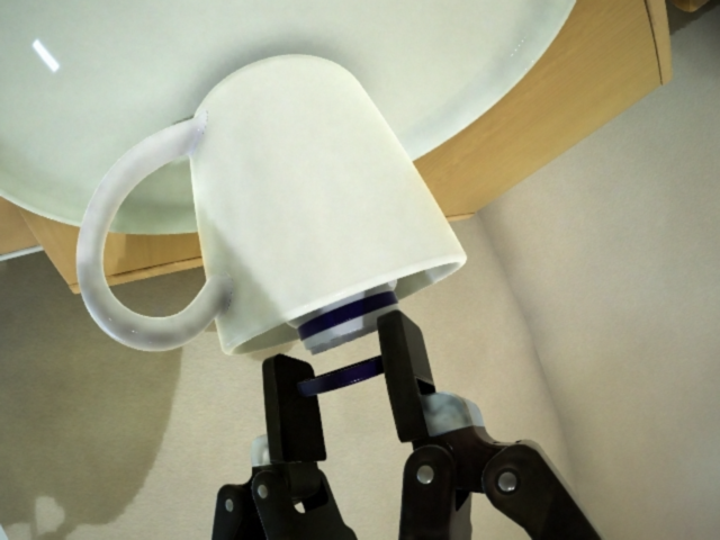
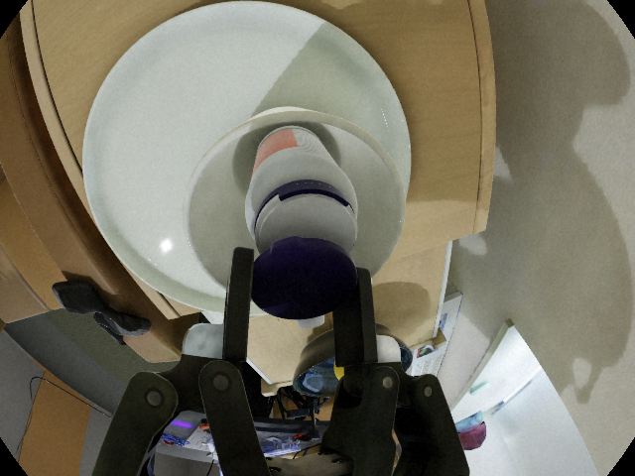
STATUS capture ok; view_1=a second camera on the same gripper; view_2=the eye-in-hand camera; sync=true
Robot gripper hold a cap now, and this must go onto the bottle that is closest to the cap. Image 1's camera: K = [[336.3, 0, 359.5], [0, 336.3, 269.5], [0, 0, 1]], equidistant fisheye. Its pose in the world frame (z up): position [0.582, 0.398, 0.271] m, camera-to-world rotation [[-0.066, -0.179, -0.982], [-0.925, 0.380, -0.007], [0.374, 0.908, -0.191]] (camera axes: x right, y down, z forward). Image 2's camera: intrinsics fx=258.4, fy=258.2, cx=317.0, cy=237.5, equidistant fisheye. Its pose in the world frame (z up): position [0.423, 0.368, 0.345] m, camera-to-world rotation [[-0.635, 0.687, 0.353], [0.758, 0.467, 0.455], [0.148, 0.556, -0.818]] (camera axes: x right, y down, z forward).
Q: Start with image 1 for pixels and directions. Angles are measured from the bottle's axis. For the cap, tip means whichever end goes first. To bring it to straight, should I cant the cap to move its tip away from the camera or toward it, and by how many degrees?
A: Tip toward the camera, 2°
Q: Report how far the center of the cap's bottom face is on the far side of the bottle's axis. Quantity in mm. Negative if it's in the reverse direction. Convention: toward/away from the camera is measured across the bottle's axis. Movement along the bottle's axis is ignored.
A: -9.7
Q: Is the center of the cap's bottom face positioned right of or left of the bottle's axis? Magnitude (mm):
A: Left, 5.0 mm
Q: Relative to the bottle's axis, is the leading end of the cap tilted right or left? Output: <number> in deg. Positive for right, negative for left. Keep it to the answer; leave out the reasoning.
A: 3
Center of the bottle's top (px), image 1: [356, 338]
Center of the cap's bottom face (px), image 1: [352, 365]
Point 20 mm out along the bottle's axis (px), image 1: [377, 388]
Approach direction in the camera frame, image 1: [-0.37, -0.91, 0.19]
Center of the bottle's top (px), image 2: [308, 241]
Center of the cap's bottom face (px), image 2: [302, 278]
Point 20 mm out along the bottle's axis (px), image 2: [316, 279]
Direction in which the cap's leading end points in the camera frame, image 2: [-0.16, -0.61, 0.78]
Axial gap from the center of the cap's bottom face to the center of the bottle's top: 7.9 mm
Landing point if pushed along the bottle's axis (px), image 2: [299, 264]
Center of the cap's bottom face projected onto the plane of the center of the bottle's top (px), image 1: [343, 343]
